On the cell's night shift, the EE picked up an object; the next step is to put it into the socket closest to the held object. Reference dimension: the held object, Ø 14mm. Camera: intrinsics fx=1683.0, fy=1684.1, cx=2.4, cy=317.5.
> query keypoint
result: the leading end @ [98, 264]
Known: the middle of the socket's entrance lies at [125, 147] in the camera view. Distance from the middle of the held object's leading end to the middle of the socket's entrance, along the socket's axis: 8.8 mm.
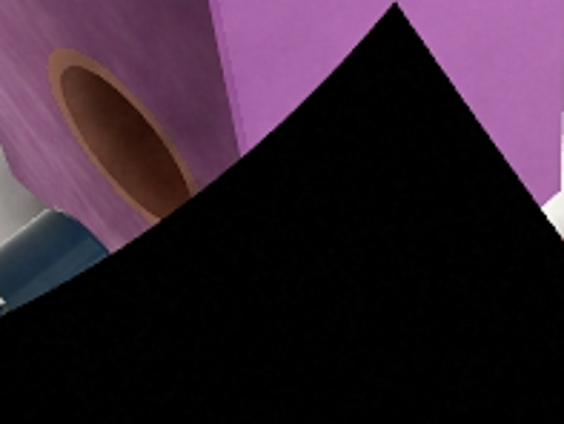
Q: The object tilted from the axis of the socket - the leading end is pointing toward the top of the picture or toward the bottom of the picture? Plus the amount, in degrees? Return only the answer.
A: 1° down
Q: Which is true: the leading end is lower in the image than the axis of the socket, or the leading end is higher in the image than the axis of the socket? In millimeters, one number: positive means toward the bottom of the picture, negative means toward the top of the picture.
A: 6.9
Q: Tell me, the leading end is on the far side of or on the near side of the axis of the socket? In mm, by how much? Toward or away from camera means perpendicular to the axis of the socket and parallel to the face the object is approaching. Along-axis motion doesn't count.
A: 1.2 mm to the far side
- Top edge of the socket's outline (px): [63, 69]
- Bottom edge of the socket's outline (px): [187, 224]
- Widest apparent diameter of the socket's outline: 198 px
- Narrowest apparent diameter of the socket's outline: 63 px
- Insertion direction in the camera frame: [0.76, -0.62, 0.20]
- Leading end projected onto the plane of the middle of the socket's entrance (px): [168, 207]
